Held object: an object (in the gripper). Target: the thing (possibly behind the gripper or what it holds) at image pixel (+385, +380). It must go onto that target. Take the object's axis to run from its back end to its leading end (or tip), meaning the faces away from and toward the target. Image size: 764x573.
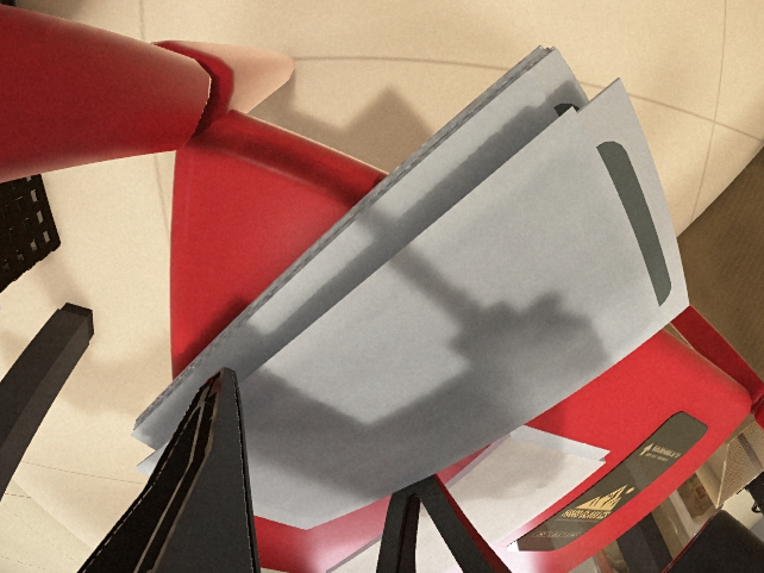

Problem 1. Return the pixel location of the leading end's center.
(406, 408)

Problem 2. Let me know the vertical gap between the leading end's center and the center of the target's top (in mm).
8.8 mm

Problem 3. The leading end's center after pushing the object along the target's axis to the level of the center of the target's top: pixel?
(401, 387)

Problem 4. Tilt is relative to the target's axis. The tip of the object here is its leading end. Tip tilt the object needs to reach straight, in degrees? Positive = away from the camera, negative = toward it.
+6°

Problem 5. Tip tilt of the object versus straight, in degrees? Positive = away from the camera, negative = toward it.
-6°

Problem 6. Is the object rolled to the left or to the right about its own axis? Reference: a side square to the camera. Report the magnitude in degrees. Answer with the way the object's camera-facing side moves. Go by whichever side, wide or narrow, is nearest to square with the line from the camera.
Left, 30 degrees

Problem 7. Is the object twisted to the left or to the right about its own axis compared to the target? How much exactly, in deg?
0 degrees

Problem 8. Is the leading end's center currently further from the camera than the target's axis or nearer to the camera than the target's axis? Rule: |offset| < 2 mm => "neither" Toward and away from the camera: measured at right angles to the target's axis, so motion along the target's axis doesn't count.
Further

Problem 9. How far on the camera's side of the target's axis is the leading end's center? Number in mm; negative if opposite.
-4.3

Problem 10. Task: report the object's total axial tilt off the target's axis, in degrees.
7 degrees
